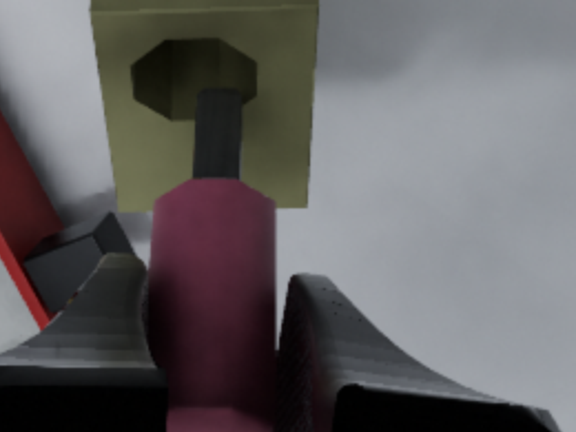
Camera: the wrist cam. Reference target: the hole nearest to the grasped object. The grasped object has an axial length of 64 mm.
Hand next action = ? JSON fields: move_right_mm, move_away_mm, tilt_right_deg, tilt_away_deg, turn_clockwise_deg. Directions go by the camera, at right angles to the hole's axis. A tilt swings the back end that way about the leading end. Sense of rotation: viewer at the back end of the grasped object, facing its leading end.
{"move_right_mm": -4.7, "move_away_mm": -4.3, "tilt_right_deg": 3, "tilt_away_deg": -1, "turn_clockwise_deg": 0}
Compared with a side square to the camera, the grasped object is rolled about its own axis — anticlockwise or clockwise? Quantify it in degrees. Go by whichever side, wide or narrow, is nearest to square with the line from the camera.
anticlockwise, 4°
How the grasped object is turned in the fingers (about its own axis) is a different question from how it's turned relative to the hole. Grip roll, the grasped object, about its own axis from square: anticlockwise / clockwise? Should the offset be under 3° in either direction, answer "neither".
anticlockwise
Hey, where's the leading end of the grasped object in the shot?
(220, 97)
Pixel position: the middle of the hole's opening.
(194, 81)
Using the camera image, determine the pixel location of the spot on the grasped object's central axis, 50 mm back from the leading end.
(210, 351)
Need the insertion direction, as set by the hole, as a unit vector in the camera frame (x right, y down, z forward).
[0.02, -0.73, 0.68]
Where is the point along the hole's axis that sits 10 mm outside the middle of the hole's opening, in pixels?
(194, 125)
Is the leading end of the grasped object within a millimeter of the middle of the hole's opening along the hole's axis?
yes
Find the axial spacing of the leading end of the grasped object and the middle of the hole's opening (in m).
0.0002 m
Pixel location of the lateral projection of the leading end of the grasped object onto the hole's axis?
(194, 82)
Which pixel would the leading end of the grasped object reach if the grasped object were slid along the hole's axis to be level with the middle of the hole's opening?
(220, 96)
